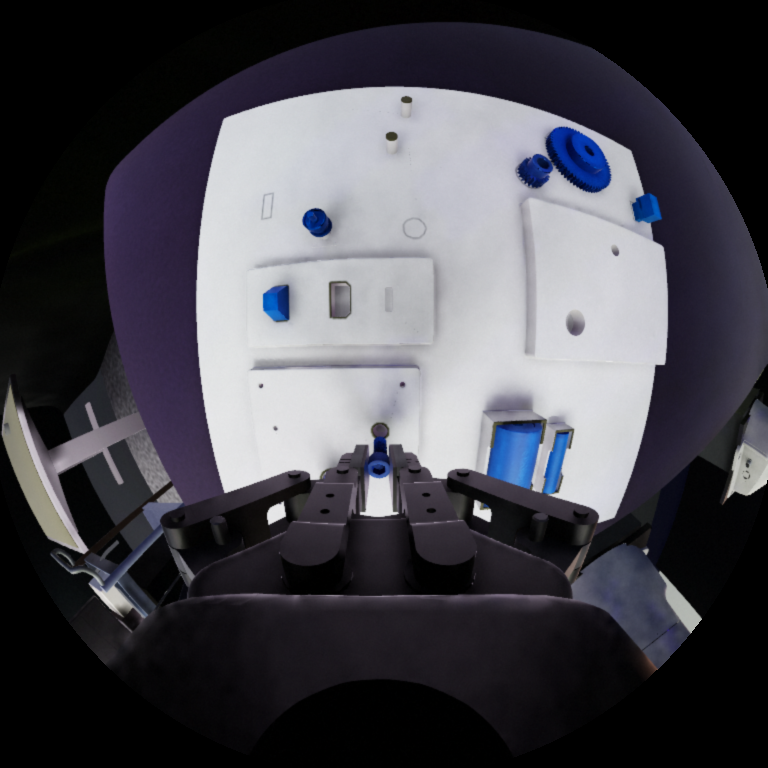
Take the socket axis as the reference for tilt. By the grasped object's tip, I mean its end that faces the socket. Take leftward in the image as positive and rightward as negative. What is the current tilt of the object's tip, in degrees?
2.0°
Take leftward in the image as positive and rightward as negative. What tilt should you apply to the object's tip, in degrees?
-2.0°
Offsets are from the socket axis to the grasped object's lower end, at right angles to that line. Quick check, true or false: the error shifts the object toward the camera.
False
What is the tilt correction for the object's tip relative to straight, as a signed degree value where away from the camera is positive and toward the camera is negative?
+7.8°
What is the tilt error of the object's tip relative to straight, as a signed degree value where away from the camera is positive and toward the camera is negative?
-7.8°
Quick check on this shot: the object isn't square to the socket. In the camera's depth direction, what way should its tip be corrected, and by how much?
Away from the camera, 7.8°
